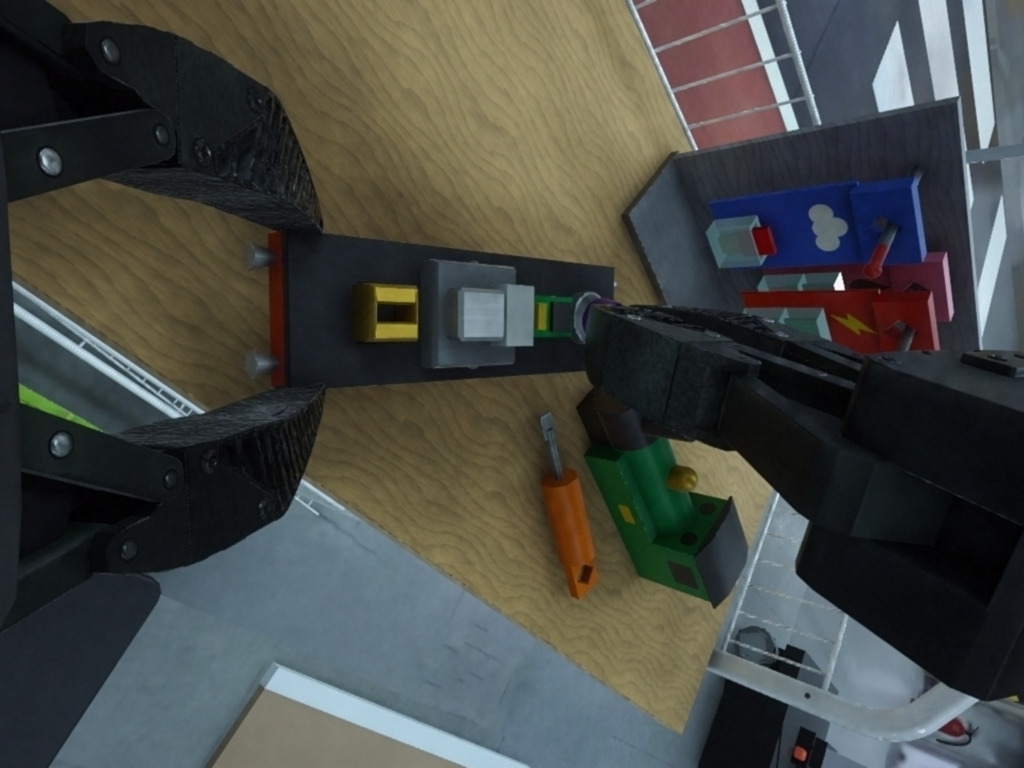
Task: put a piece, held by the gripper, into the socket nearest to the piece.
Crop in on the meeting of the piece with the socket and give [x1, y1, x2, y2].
[540, 240, 640, 340]
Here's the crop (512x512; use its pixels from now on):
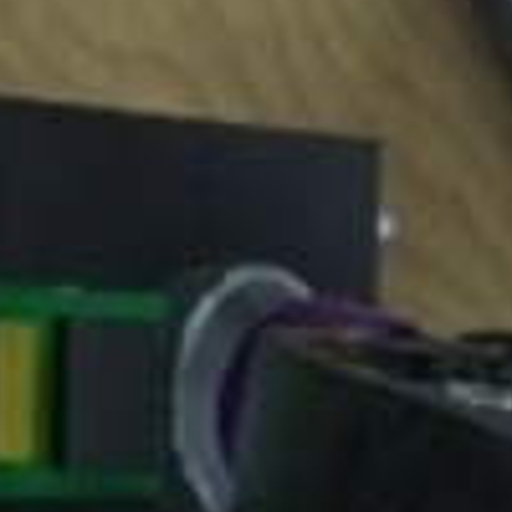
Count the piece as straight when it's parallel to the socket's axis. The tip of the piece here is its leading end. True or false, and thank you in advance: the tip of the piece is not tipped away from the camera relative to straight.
False
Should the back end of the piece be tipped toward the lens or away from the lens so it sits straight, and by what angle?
Away from the lens, 15°
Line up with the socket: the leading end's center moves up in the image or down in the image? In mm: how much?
Up, 0.1 mm
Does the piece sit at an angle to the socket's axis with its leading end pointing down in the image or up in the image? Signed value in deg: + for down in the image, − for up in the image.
-12
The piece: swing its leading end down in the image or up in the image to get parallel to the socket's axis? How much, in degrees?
Down, 12 degrees
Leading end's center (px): (298, 400)
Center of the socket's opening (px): (260, 399)
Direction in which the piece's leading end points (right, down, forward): [-0.48, -0.30, 0.82]
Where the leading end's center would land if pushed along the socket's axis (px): (262, 400)
